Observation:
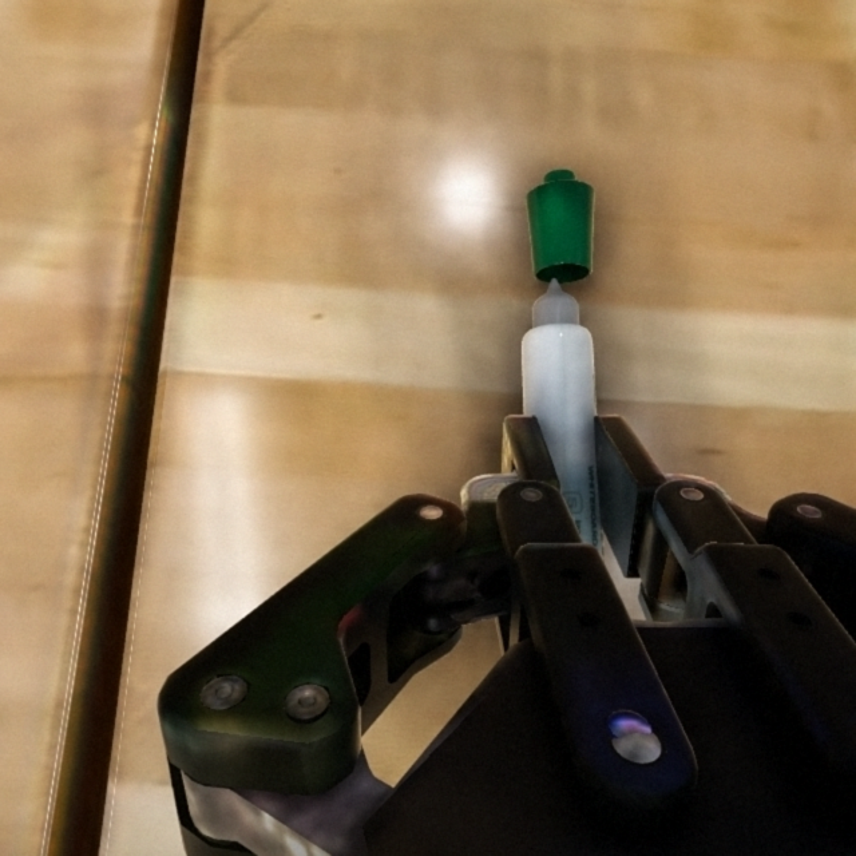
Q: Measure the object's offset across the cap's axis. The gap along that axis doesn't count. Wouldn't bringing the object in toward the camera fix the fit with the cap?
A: No
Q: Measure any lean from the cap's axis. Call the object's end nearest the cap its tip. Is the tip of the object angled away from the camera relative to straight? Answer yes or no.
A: yes
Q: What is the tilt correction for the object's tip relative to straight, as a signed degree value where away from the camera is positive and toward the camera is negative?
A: -4°
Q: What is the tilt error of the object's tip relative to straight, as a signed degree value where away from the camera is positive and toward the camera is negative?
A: +4°
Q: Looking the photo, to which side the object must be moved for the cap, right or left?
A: Right
